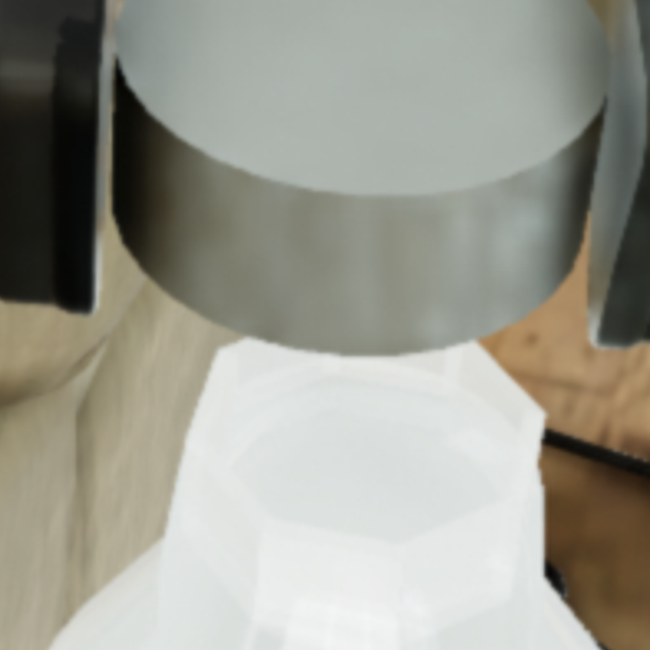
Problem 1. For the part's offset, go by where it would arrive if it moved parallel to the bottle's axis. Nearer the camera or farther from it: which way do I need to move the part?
Farther from it.

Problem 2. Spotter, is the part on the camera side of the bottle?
Yes

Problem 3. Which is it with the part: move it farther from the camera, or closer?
Move it farther from the camera, 1.5 mm.

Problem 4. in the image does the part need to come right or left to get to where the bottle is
right

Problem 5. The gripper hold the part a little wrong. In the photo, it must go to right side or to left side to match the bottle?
Right side
